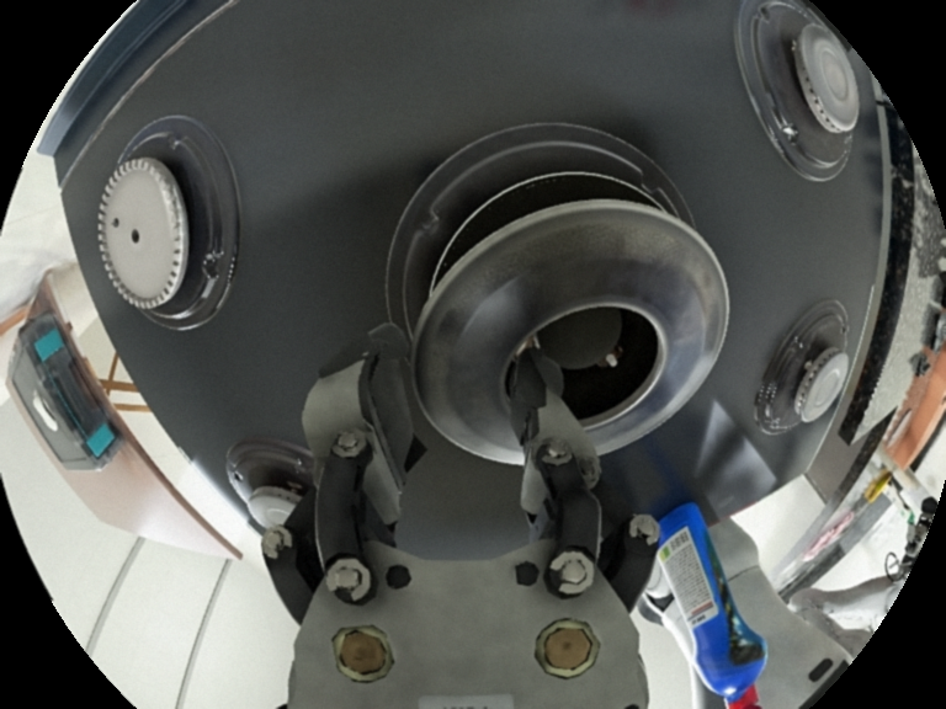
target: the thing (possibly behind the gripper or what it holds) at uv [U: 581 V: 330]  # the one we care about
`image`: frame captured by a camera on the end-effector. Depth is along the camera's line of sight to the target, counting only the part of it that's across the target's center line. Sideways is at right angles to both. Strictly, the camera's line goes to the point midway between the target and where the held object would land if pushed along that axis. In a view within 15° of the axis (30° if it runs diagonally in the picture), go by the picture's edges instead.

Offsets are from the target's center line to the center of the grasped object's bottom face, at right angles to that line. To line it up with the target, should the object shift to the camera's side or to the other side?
the camera's side

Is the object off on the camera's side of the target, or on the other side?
the other side

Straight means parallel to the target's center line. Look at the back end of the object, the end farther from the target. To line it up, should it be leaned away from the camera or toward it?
Toward it

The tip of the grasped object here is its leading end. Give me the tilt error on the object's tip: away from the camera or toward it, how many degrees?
Toward the camera, 11°

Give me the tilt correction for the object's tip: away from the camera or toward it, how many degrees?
Away from the camera, 11°

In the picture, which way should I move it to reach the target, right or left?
right

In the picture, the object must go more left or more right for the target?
More right
